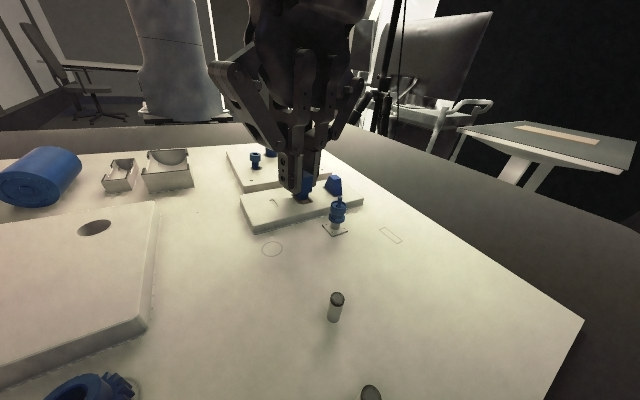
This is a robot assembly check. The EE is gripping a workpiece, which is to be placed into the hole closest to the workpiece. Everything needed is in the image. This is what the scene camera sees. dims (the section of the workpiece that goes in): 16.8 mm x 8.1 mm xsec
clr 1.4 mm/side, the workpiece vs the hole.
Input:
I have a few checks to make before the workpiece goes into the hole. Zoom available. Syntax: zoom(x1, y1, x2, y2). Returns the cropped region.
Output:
zoom(250, 150, 350, 250)
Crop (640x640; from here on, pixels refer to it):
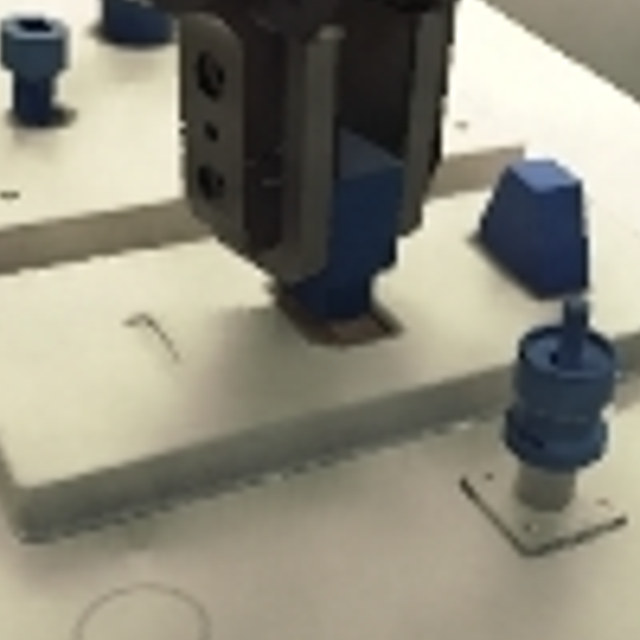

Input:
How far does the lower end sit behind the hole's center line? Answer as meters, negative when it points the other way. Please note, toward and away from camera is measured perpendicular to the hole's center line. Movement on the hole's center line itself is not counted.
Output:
0.0011

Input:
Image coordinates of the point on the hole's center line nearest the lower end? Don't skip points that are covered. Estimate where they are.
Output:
[329, 301]

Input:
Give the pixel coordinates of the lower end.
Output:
[320, 297]

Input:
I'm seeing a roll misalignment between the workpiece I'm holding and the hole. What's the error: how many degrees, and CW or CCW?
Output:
9.8° CCW

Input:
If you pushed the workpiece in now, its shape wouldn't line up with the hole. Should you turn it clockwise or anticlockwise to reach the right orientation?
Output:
Turn it clockwise.

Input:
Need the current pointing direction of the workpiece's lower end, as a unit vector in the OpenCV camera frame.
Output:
[-0.09, 0.85, 0.53]

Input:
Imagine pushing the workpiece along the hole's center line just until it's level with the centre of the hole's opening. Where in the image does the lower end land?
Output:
[320, 300]

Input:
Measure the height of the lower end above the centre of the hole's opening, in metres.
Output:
0.0007 m

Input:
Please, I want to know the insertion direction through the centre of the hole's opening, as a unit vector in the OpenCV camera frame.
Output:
[-0.10, 0.84, 0.54]

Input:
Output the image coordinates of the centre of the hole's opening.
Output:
[329, 305]

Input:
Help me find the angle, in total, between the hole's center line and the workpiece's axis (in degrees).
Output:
0.9°
